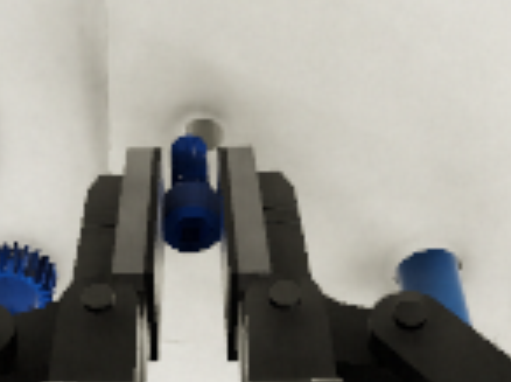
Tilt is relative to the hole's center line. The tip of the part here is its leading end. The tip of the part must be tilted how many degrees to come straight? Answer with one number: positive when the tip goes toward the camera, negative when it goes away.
+4°
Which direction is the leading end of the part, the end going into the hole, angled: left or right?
left
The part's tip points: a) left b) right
a
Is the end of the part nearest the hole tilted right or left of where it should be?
left
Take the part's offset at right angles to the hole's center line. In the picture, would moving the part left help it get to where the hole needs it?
No
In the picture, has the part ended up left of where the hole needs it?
Yes
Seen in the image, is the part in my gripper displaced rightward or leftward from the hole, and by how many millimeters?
Leftward, 3 mm
